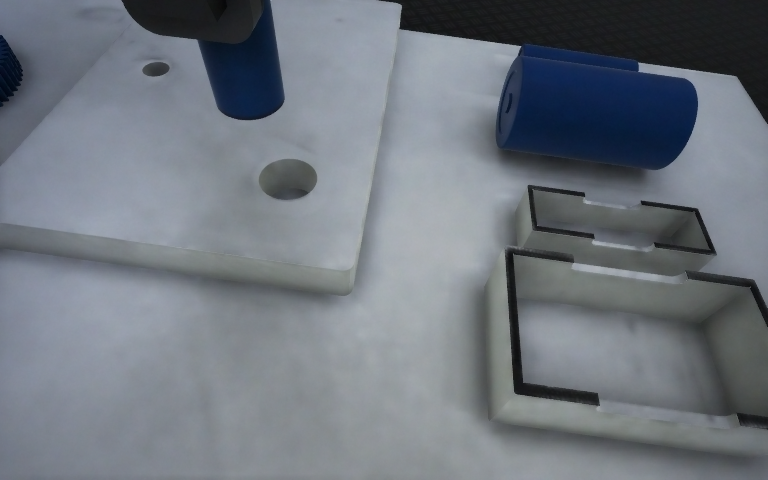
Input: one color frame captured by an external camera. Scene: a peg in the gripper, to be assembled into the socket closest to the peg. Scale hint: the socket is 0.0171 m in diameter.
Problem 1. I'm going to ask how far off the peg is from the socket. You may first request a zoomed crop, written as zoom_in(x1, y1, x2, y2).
zoom_in(140, 10, 410, 280)
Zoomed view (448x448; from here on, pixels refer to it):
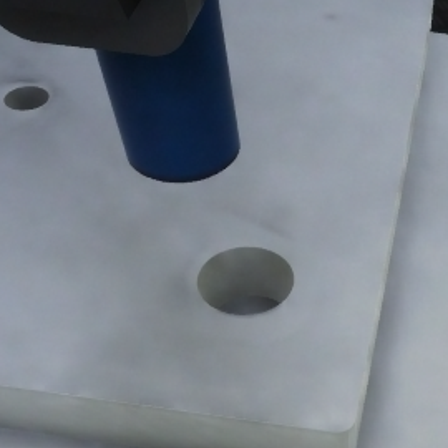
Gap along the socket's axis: 3.27 cm
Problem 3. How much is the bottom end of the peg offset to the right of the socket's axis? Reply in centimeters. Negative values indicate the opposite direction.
-0.65
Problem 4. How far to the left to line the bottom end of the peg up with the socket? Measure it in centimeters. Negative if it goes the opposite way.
-0.65
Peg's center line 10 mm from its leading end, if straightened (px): (172, 85)
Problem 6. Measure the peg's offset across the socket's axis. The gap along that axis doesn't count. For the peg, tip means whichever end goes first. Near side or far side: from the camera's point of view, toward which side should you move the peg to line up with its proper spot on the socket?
Far side
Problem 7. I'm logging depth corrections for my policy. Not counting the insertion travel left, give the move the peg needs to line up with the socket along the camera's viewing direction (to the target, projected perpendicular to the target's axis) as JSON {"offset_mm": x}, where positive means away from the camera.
{"offset_mm": 6.1}
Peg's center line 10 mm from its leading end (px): (170, 85)
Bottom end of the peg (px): (184, 150)
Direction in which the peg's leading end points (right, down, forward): [-0.05, 0.60, 0.80]
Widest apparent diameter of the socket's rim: 96 px
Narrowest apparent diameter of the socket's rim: 67 px
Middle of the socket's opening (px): (245, 279)
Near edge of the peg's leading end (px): (188, 185)
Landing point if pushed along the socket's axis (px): (212, 307)
